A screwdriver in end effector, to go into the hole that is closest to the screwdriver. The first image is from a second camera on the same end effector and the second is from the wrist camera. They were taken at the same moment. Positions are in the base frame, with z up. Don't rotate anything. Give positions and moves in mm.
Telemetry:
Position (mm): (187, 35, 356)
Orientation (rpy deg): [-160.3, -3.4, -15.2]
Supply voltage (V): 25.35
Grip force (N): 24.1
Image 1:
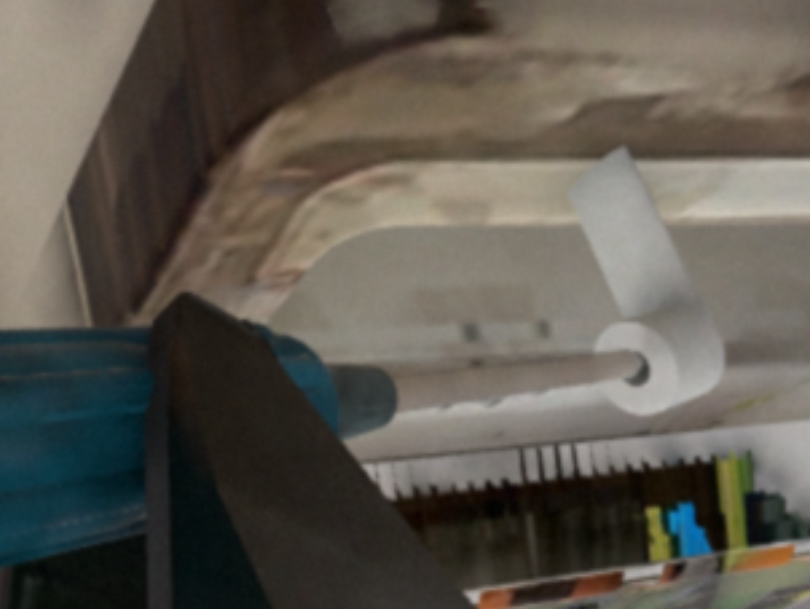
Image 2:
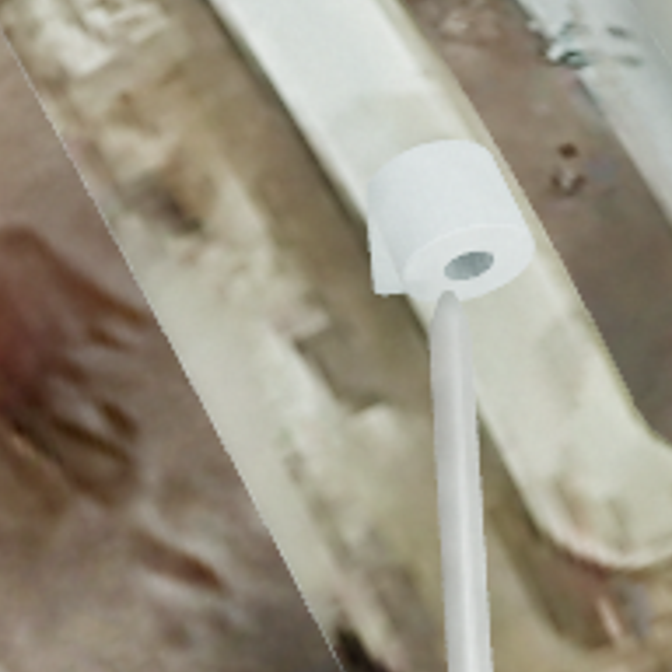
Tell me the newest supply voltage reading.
25.35 V

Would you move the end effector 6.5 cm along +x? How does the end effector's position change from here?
(65, 0, 0)
